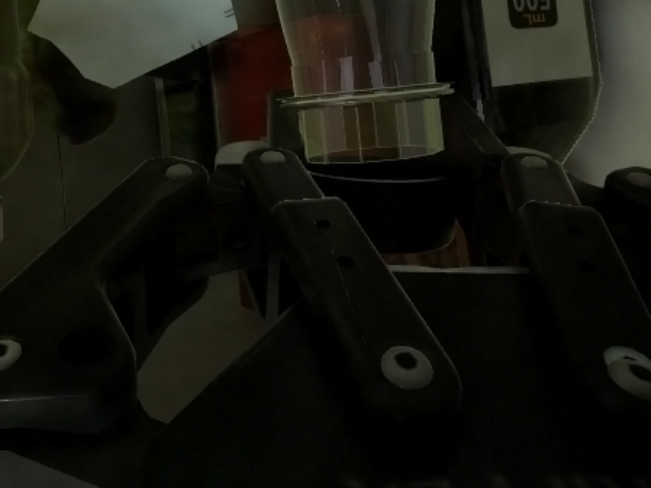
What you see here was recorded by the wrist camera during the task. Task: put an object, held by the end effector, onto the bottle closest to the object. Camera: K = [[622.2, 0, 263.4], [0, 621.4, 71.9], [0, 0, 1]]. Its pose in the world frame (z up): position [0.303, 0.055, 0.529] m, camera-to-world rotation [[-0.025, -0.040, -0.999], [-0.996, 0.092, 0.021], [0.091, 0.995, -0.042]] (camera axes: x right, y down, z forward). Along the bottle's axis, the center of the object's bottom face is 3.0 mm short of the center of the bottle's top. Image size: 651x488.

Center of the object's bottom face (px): [372, 166]
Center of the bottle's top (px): [370, 154]
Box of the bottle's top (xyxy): [301, 145, 442, 163]
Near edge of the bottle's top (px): [370, 162]
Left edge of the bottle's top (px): [300, 159]
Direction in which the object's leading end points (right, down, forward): [0.03, -1.00, -0.01]

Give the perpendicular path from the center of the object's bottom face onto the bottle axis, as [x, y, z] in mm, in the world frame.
[-0.5, 0.1, 0.0]

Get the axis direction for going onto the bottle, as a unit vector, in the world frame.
[0.00, 0.00, -1.00]

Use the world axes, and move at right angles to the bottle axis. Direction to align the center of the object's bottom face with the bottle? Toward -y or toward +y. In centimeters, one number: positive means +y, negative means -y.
0.01

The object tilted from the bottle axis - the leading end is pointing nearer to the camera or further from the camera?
Nearer

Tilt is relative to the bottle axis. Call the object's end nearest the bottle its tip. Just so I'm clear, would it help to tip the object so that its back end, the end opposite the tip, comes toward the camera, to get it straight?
Yes

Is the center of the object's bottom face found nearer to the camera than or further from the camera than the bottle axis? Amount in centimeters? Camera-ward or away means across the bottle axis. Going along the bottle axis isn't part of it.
Can't tell exactly from this view: somewhere between 1.20 cm nearer and 0.30 cm further. A closer look or another angle would help.

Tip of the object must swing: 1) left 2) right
1

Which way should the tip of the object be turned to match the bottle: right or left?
Left
